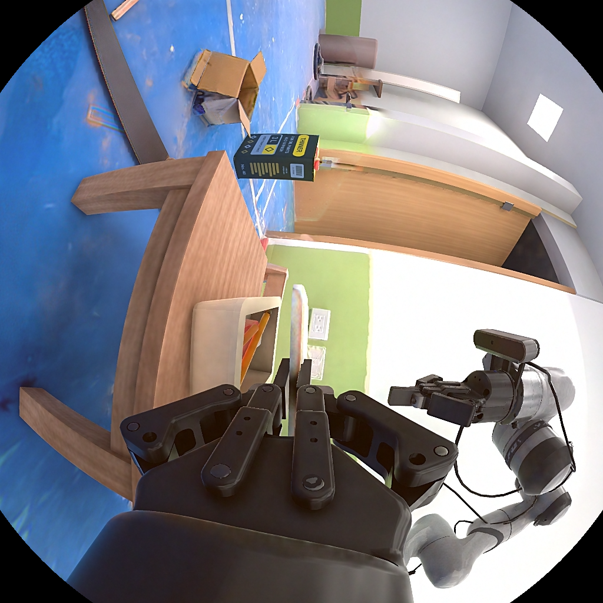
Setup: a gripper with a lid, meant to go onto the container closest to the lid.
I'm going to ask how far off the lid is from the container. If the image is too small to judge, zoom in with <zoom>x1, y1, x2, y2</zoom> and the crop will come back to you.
<zoom>90, 230, 460, 600</zoom>
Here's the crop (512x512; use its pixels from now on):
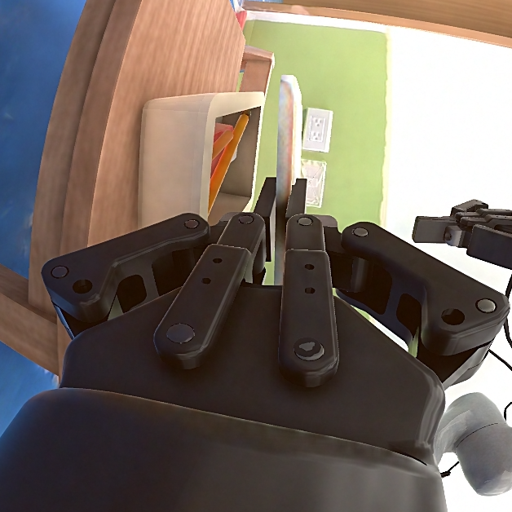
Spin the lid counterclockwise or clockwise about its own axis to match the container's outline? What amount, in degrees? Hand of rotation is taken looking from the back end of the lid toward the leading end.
Counterclockwise, 4°
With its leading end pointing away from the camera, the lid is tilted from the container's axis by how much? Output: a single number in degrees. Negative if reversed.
-1
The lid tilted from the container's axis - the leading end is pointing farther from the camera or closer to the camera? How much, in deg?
Closer, 1°
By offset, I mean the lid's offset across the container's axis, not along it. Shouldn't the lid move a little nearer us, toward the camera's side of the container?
No
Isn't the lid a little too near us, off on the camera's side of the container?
Yes
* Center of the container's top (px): [238, 169]
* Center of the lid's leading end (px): [287, 177]
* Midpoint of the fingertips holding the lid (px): [286, 197]
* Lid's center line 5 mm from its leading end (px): [294, 178]
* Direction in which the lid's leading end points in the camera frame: [-1.00, -0.03, 0.04]
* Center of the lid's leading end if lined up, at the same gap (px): [289, 177]
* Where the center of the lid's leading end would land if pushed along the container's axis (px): [232, 169]
